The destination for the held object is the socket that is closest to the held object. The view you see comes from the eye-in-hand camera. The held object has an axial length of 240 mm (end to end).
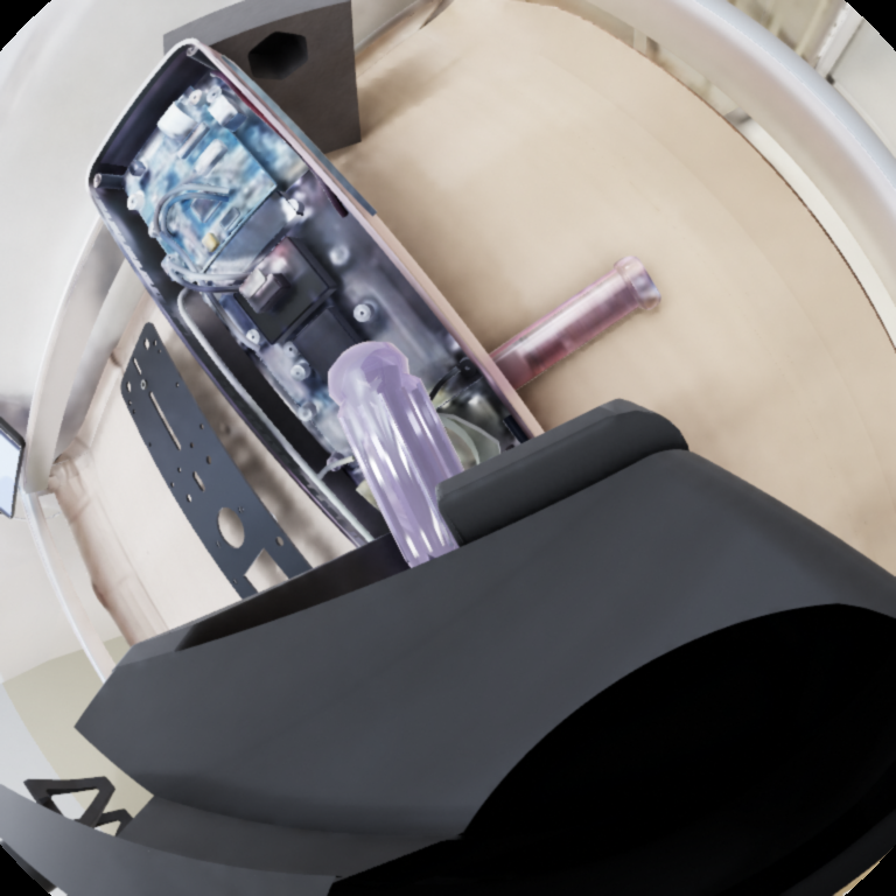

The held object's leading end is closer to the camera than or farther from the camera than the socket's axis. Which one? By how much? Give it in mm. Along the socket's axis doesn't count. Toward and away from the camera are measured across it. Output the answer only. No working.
Closer, 9 mm
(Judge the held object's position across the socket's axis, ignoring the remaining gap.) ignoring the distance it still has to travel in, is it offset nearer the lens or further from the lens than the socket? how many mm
nearer the lens, 9 mm
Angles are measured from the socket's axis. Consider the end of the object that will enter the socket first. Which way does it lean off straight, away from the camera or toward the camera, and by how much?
Away from the camera, 2°
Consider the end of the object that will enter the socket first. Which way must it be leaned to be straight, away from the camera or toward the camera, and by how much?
Toward the camera, 2°
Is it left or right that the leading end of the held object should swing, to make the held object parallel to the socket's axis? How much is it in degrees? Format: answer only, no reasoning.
Right, 1°
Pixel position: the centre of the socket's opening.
[278, 56]
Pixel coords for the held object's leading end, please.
[356, 351]
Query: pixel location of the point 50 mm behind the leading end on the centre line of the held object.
[438, 525]
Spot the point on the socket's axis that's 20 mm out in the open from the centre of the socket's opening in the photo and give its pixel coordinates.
[287, 74]
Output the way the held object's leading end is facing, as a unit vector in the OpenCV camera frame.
[-0.43, -0.90, 0.04]
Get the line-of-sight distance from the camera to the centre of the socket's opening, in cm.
22.7 cm
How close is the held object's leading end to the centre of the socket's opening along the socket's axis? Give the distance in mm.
162 mm
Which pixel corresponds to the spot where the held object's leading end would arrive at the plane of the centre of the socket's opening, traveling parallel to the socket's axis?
[238, 57]
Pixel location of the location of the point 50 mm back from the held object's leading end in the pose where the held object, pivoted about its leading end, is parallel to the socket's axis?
[436, 525]
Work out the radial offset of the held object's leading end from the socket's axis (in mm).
19 mm
